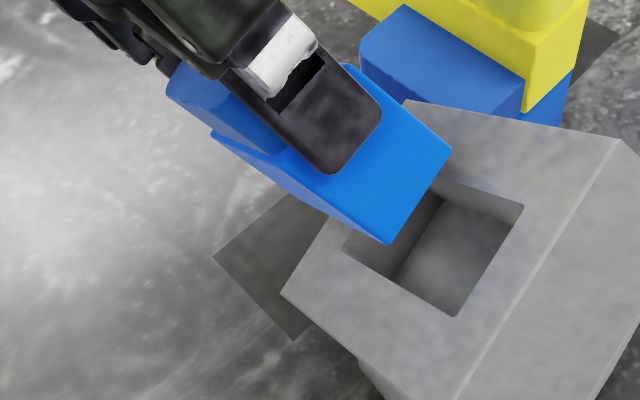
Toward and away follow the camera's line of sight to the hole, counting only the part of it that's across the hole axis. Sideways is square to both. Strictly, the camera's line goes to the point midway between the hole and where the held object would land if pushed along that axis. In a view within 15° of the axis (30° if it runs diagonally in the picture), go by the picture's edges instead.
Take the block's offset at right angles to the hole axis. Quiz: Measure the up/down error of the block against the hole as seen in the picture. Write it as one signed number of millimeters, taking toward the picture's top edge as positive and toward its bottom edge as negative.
+3.3 mm
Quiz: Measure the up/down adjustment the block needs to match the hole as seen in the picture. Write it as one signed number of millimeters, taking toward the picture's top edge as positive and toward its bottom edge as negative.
-3.3 mm
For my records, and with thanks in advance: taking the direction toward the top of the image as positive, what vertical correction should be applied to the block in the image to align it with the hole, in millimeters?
-3.3 mm
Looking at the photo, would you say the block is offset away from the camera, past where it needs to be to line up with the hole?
Yes
